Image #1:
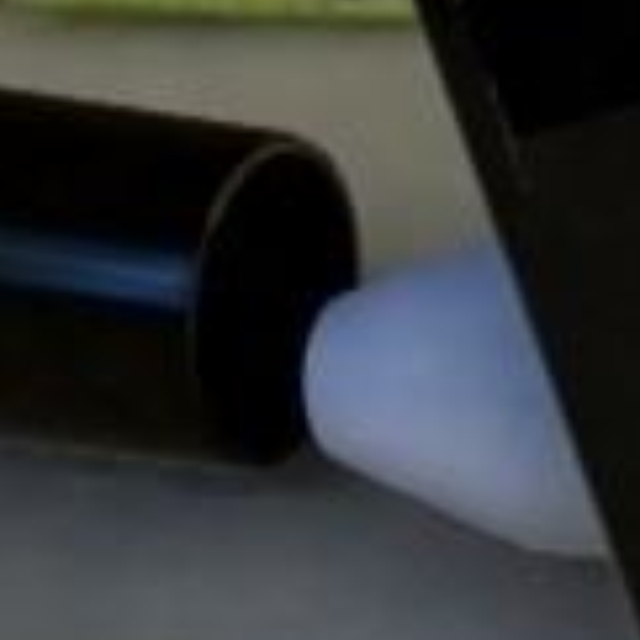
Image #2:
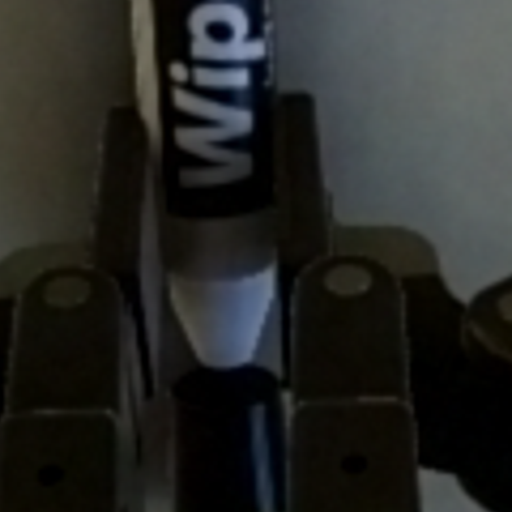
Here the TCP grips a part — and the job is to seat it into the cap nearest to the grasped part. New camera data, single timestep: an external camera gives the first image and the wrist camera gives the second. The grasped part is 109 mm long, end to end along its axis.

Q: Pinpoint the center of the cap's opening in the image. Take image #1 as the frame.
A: (280, 304)
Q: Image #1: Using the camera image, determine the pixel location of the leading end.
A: (350, 377)
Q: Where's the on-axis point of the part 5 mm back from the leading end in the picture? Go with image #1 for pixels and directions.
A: (444, 381)
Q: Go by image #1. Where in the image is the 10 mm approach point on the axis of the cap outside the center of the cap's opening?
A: (471, 330)
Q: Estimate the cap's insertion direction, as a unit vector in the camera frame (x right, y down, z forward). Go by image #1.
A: [-0.81, -0.11, 0.57]
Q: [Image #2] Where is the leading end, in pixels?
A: (225, 353)
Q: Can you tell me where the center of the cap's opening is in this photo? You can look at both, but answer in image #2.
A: (225, 385)
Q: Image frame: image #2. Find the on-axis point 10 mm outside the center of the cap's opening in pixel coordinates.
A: (220, 322)
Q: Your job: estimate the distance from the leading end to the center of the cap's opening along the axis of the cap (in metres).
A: 0.004
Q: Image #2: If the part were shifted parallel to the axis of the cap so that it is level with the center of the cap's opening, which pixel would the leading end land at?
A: (227, 376)
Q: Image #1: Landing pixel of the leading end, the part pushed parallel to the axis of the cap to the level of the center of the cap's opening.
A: (283, 366)
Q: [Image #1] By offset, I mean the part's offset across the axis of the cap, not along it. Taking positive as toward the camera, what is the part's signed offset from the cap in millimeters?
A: -1 mm
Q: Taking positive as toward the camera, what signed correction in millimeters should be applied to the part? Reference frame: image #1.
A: +1 mm
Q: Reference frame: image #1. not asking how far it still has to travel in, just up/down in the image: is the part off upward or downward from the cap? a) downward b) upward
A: a
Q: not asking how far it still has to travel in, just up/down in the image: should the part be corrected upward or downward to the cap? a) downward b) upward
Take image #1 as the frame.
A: b
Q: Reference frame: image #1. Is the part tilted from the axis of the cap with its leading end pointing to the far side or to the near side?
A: Far side
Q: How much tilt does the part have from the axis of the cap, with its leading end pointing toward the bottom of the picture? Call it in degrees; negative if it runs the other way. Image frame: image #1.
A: 6
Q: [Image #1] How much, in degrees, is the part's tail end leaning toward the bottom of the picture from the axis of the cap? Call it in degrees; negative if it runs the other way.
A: -6
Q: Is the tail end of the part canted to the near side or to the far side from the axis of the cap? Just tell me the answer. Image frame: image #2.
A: Near side
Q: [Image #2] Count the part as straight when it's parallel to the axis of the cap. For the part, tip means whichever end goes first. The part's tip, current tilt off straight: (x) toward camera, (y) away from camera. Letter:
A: y
